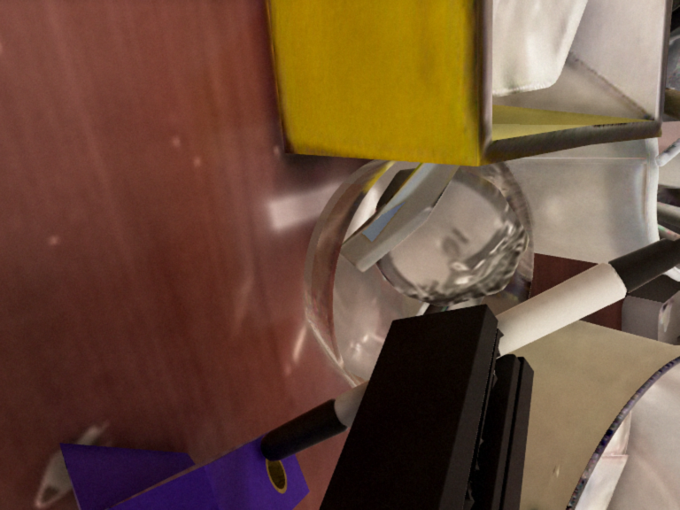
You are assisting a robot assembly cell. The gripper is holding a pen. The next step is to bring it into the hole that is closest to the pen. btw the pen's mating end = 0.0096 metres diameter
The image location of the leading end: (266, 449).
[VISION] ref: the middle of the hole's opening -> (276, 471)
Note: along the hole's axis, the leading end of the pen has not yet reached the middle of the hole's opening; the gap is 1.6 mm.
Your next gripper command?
Swing the pen's rear end 10° to the far side, pivoting on its leading end. Move the pen 7.1 mm toward the bottom of the picture and 5.2 mm to the far side. Then push it straight in.
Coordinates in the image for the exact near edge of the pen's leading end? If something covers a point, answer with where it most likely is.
(259, 452)
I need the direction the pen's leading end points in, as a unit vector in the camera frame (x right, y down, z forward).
[-0.82, 0.49, 0.30]
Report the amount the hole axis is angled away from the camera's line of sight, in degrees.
66
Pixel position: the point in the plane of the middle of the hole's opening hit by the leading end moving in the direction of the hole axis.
(262, 451)
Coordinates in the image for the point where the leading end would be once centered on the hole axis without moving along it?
(281, 469)
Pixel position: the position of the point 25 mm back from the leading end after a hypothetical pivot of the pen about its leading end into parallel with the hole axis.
(339, 417)
